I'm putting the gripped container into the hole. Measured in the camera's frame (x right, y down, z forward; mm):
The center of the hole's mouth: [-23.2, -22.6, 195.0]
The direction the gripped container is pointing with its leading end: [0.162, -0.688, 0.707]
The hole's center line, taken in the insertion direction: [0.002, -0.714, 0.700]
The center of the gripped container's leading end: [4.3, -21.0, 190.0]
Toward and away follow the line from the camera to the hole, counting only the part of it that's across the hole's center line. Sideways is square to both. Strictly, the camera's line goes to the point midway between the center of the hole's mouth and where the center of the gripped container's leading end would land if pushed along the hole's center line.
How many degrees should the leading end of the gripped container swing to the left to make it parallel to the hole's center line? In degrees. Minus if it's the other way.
+9
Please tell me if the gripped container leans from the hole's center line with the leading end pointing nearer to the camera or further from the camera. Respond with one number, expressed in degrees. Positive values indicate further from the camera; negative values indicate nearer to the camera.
+1
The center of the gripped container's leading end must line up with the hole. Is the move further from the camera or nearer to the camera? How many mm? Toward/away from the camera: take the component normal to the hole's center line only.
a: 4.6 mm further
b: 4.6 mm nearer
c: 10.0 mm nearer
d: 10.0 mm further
a
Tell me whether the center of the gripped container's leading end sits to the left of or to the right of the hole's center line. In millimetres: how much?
27.2 mm right
